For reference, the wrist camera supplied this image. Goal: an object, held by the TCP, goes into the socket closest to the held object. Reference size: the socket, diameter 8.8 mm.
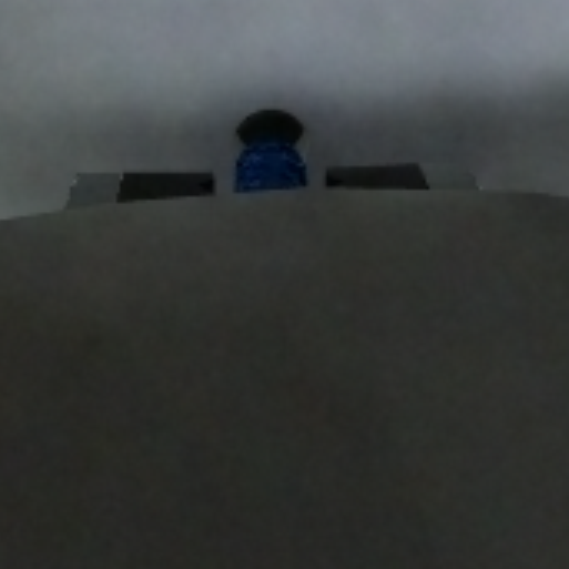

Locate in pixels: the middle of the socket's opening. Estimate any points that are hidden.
(270, 147)
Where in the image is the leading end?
(270, 170)
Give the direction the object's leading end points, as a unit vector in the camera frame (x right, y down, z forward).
[0.11, -0.43, 0.90]
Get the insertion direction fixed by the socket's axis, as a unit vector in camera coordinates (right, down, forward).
[0.12, -0.25, 0.96]
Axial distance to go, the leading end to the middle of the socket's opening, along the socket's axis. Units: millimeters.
Unclear when looking along the axis: probably 0 to 17 mm. A look from the side would help.
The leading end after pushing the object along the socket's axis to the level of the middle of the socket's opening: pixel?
(270, 162)
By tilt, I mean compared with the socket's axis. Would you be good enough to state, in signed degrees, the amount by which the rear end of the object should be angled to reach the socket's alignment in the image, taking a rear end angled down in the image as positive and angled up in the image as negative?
-11°
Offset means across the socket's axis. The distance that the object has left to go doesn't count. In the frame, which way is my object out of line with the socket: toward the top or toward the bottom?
bottom
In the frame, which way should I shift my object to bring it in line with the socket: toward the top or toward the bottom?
top
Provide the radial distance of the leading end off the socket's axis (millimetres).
1.9 mm
